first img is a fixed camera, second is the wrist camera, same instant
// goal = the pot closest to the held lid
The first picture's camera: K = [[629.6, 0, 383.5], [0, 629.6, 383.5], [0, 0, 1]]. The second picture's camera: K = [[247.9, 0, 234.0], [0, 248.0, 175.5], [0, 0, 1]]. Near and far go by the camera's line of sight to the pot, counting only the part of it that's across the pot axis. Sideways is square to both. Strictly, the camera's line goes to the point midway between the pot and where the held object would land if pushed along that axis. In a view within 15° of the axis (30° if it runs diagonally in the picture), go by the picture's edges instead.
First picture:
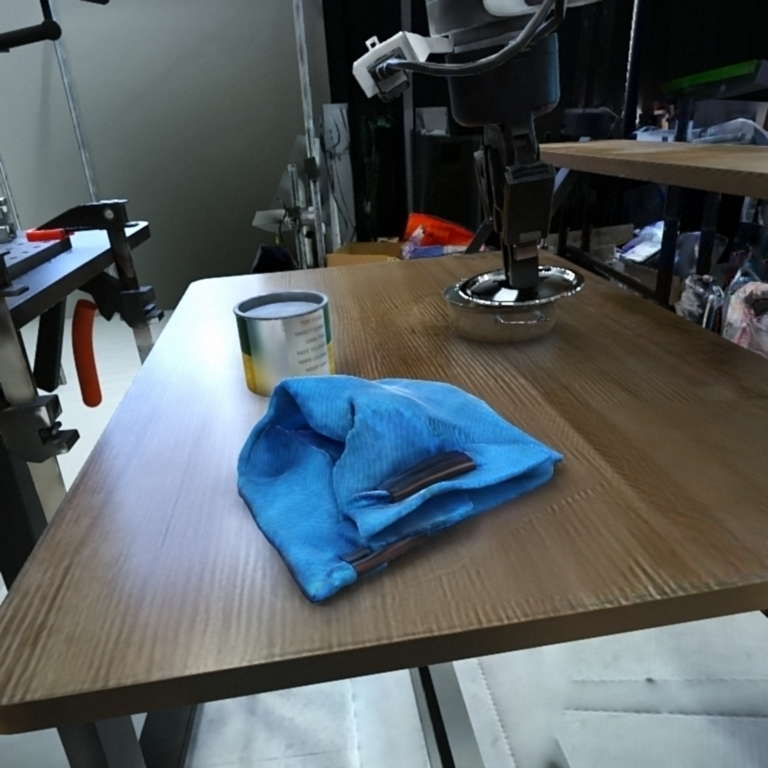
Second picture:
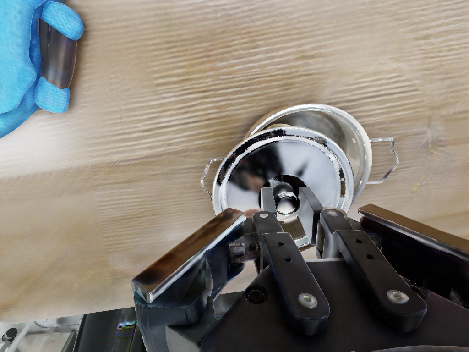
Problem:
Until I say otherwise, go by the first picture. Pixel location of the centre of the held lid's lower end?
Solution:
(520, 287)

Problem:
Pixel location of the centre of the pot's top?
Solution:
(501, 291)

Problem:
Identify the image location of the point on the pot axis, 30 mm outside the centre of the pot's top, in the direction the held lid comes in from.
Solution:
(501, 255)

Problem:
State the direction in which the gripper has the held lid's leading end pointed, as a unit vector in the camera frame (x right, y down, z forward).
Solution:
[0.14, 0.90, 0.42]

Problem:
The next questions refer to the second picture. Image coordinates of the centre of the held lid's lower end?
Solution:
(282, 195)

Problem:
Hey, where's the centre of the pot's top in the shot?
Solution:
(302, 175)

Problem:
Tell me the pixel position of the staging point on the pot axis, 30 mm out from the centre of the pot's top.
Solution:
(318, 197)

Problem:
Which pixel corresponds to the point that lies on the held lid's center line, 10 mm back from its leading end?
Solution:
(285, 202)

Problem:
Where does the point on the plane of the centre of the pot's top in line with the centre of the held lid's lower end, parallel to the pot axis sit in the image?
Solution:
(280, 191)

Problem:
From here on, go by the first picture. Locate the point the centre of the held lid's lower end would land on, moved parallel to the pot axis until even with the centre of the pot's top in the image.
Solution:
(520, 294)

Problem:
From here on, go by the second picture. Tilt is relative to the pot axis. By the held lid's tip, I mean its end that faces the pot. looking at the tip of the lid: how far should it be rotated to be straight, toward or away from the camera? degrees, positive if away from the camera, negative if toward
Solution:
-5°

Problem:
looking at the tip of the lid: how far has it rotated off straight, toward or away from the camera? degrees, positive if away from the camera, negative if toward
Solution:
+5°

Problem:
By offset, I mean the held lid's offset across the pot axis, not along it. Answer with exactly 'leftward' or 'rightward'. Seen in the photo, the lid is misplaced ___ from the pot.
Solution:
leftward

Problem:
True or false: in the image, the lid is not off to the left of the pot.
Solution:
False

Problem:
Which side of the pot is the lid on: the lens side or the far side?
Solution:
the far side

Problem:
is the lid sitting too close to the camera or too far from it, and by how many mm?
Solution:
too far from the camera, 2.9 mm

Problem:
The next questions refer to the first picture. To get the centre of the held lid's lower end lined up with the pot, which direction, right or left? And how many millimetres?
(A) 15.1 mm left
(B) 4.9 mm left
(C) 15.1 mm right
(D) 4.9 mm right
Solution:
A

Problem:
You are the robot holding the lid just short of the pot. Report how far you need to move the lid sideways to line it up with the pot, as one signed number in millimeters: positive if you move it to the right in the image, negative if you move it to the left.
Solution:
-15.1 mm
